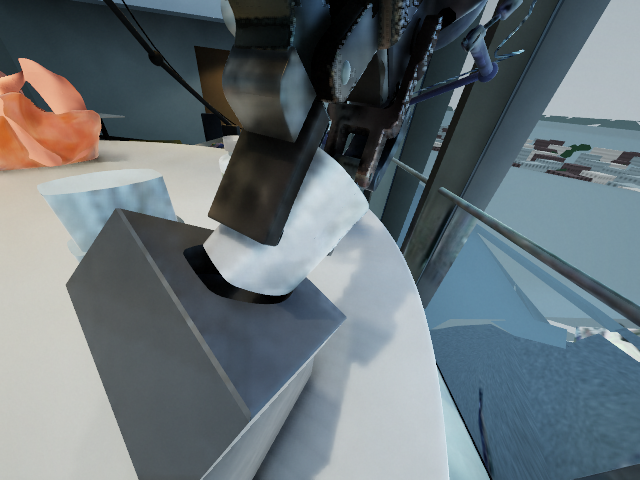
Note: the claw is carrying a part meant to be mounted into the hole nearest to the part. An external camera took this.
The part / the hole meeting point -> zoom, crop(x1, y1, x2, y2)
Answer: crop(80, 150, 380, 450)
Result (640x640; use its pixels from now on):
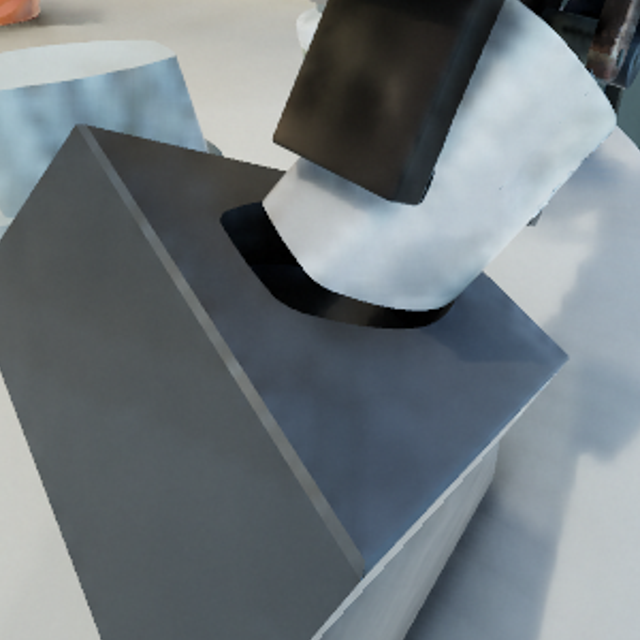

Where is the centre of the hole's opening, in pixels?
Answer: (365, 259)

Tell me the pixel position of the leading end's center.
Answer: (383, 247)

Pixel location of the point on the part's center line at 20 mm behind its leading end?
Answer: (454, 168)

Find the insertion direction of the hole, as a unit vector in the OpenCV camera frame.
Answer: [-0.62, 0.78, 0.10]

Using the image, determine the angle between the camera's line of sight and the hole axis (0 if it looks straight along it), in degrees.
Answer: 66

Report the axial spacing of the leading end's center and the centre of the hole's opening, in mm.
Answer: 3

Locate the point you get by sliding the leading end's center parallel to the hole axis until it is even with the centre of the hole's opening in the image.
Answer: (373, 259)

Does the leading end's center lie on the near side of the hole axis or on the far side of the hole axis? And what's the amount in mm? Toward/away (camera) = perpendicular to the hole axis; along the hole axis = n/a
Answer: 2 mm to the far side

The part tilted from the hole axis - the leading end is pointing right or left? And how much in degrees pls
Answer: 4° left

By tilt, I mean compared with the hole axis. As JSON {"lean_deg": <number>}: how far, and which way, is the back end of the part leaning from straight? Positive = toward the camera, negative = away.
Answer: {"lean_deg": 2}

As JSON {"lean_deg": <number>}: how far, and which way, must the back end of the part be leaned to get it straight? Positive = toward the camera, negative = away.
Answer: {"lean_deg": -2}
